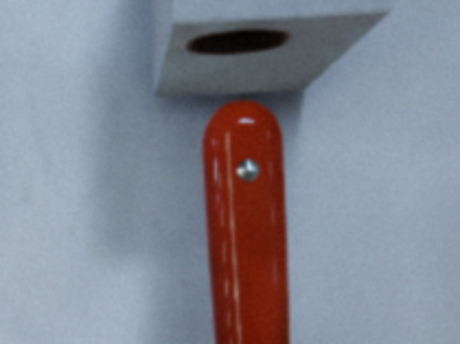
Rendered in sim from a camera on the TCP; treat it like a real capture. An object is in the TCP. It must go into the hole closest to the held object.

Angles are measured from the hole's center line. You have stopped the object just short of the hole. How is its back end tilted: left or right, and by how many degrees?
Right, 1.5°
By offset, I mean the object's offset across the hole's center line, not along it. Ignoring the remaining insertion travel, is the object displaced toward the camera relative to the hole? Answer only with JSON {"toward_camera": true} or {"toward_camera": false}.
{"toward_camera": false}
